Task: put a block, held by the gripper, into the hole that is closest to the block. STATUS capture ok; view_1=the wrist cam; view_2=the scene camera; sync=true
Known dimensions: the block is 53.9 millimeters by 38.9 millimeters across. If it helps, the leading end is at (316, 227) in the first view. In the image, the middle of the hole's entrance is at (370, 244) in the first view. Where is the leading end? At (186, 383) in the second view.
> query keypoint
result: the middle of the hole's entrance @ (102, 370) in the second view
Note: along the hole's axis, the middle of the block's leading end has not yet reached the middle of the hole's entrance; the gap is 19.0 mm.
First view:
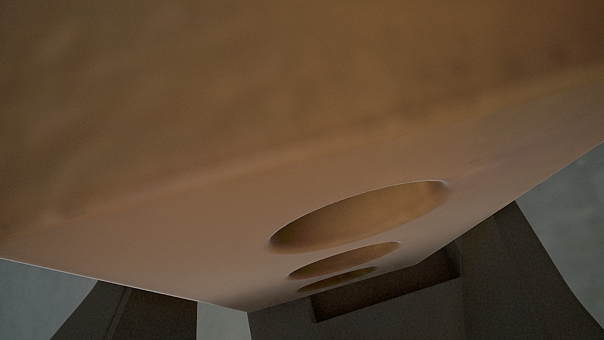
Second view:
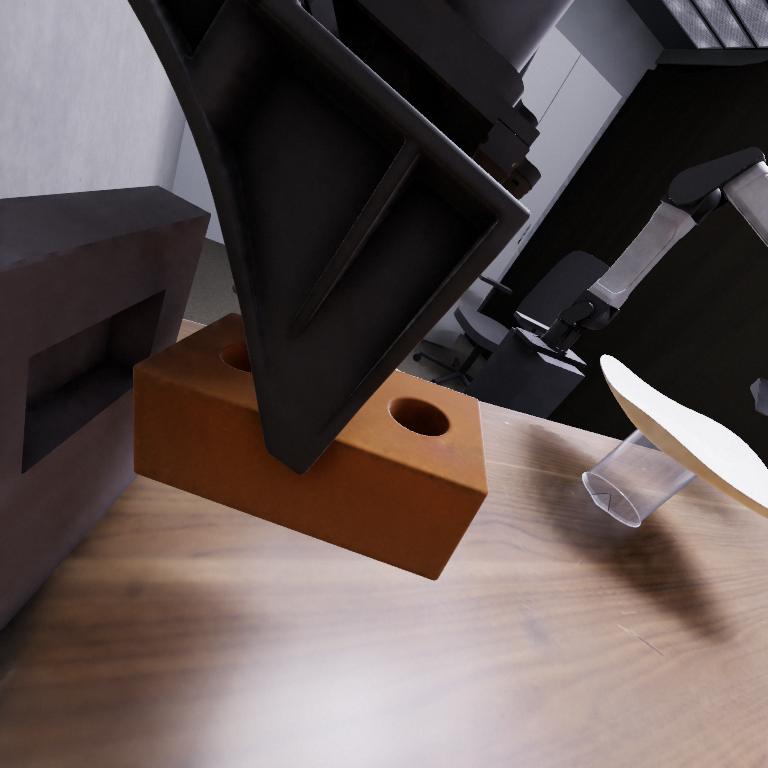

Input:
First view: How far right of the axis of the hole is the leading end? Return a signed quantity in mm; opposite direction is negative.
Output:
-16
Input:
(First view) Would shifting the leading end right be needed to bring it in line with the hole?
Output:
yes
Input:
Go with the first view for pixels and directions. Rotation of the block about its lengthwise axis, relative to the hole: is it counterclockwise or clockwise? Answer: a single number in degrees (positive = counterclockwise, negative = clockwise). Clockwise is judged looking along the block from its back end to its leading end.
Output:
-1
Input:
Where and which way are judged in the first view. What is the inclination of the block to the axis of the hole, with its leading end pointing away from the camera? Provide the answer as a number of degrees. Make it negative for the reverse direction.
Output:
+11
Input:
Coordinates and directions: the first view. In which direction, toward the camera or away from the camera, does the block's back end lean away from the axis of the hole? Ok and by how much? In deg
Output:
toward, 11°
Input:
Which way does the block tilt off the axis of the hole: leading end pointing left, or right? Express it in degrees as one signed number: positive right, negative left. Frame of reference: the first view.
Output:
-7
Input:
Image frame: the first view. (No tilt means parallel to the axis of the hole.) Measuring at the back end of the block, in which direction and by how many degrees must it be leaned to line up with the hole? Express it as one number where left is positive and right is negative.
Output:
+7°
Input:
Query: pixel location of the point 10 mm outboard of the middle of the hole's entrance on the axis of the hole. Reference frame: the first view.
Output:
(368, 234)
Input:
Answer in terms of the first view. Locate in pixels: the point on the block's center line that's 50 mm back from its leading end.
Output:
(314, 167)
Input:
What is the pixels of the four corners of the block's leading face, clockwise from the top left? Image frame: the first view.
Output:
(223, 193), (376, 152), (418, 263), (247, 313)
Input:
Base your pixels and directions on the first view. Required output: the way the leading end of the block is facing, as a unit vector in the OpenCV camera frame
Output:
[0.04, 0.38, 0.93]
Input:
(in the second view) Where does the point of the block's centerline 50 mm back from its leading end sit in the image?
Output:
(321, 431)
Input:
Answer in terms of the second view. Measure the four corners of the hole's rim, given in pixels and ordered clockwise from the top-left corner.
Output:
(28, 357), (166, 288), (144, 377), (21, 475)
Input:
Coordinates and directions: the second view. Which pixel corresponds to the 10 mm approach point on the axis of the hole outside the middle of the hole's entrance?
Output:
(135, 384)
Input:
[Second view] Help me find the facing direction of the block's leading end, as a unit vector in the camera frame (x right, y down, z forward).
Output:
[-0.94, -0.33, 0.01]
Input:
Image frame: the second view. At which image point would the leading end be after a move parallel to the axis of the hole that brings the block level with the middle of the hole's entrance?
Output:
(132, 358)
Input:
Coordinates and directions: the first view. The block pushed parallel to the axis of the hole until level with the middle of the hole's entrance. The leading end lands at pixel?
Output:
(325, 247)
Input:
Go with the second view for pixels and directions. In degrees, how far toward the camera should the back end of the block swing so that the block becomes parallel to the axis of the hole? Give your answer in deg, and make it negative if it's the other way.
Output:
-12
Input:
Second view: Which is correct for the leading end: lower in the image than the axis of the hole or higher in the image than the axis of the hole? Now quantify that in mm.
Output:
higher, 7 mm
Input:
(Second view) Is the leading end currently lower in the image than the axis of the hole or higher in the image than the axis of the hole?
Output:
higher
